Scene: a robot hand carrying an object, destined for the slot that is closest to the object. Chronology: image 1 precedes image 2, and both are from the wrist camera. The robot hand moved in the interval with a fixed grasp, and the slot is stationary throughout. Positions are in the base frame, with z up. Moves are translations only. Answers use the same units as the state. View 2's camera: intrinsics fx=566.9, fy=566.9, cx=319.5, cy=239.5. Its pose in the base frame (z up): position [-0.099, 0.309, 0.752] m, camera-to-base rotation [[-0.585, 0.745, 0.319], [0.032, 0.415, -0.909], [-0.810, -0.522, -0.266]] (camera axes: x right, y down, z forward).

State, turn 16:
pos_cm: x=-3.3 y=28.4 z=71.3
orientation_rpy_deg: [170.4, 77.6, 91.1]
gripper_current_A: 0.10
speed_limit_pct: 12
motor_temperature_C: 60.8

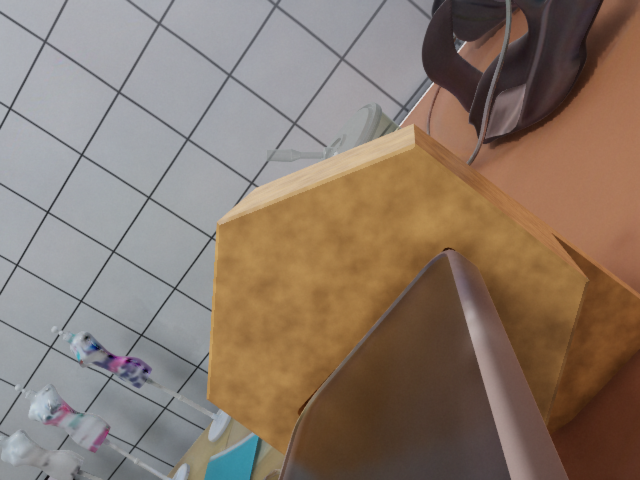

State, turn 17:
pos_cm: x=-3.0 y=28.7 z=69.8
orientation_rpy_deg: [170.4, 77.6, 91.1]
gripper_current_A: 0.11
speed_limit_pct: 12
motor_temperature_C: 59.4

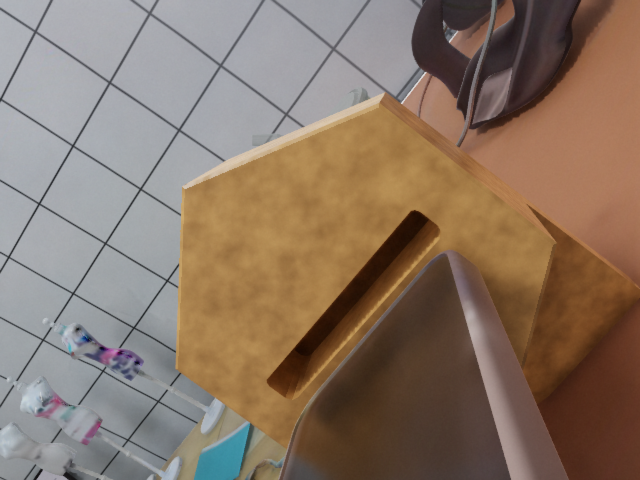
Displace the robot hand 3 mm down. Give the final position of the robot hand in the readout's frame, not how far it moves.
x=-3.0 y=28.7 z=69.5
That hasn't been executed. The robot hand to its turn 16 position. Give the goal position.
x=-3.3 y=28.4 z=71.3
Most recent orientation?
[170.4, 77.6, 91.1]
